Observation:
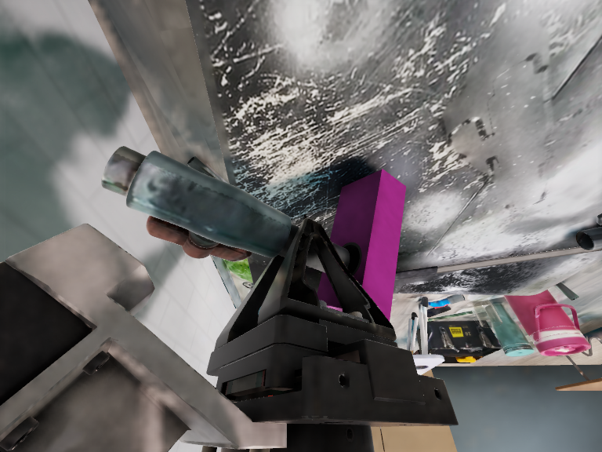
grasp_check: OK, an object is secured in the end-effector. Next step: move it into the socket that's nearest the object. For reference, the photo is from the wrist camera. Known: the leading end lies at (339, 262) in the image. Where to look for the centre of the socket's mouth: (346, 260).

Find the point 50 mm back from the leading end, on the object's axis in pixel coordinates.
(281, 237)
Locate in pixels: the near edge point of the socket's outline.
(357, 265)
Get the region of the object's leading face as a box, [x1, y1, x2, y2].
[329, 248, 350, 276]
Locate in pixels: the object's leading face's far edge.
(331, 258)
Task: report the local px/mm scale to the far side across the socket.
0.9
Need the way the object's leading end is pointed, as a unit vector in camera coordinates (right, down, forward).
[0.82, 0.38, 0.43]
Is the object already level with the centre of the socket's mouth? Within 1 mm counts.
no
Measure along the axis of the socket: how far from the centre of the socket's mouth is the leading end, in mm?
3.3 mm
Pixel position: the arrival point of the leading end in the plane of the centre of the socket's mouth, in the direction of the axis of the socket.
(342, 263)
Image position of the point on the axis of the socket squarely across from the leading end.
(343, 259)
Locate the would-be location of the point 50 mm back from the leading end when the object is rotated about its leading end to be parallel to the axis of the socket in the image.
(281, 236)
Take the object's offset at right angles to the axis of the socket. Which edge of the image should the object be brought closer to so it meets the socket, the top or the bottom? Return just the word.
top
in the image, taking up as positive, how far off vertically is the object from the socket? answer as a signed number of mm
-3.1 mm
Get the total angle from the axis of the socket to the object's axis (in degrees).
1°
